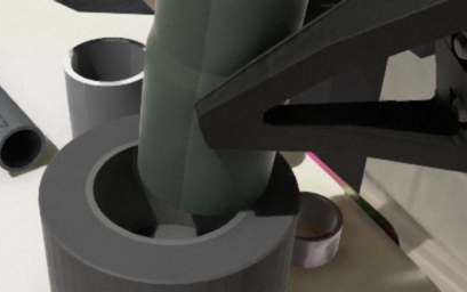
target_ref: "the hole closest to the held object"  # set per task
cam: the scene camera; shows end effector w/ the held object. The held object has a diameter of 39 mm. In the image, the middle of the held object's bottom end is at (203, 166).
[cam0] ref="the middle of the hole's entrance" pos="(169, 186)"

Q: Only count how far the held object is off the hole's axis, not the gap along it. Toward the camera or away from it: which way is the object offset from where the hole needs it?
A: Away

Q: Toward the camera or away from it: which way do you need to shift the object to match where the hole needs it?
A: Toward

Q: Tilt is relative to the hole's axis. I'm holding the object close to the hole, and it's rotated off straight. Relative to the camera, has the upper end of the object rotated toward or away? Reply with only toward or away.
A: toward

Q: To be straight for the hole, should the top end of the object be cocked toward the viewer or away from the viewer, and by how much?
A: Away from the viewer, 7°

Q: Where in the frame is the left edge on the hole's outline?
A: (92, 184)

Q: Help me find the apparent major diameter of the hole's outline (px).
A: 153

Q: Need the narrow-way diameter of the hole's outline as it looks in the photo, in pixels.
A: 98

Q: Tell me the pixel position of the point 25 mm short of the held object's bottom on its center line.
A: (214, 102)

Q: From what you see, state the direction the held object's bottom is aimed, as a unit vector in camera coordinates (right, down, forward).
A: [-0.10, 0.63, 0.77]

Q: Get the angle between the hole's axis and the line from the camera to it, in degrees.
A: 49

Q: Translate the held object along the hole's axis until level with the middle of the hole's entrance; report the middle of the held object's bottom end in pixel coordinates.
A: (203, 173)

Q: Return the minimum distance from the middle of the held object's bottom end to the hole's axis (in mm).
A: 12
